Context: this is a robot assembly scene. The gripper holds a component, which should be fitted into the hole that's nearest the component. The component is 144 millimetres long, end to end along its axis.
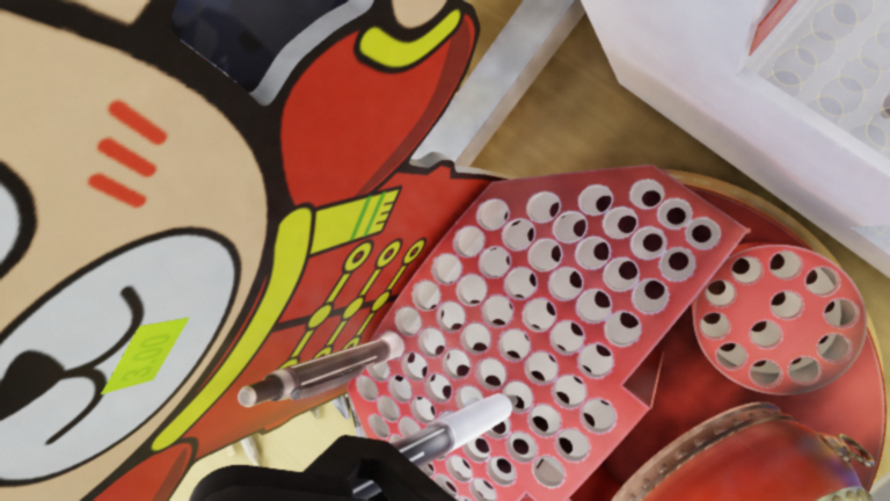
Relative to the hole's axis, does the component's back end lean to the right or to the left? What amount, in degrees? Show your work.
Leading end at (514, 399)
50 mm back along its center line: (452, 431)
If it were straight, that would be at (473, 441)
The difference has a component of 21.5 px to the left
At about 2.82 px/mm, that's 21.5 / 2.82 = 7.6 mm
Its back end leans asin(7.6 / 50) = 9° that way, so its leading end points to the right
Answer: left, 9°
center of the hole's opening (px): (517, 396)
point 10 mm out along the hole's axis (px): (510, 403)
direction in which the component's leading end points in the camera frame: [0.52, 0.01, 0.85]
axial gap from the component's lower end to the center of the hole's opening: 4.4 mm
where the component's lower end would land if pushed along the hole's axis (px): (517, 396)
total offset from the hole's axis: 0.2 mm
